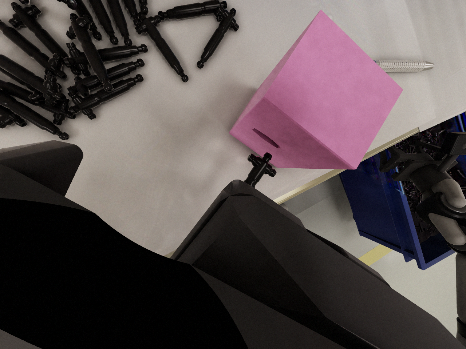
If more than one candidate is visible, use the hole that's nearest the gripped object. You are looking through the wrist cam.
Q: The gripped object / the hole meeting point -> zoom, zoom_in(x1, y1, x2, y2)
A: zoom_in(220, 100, 320, 200)
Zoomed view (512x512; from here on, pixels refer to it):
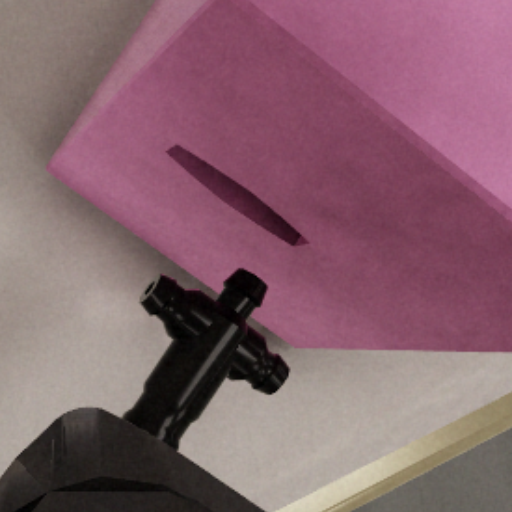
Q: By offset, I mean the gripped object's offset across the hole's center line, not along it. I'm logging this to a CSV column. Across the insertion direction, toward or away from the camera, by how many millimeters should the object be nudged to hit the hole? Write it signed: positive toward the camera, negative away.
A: -2
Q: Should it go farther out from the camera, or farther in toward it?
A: Farther out from the camera, 2 mm.
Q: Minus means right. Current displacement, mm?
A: -7 mm
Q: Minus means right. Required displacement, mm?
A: 7 mm
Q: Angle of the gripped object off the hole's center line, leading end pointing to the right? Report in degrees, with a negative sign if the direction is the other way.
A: 1
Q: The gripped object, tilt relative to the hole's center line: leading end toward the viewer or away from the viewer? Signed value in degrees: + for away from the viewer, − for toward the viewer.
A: -2
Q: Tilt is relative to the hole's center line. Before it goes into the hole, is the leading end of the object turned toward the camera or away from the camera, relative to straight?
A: toward
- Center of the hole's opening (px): (237, 197)
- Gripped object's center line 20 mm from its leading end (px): (166, 407)
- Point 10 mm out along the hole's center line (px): (196, 260)
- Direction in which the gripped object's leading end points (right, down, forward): [0.56, -0.83, 0.04]
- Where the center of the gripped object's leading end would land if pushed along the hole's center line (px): (287, 222)
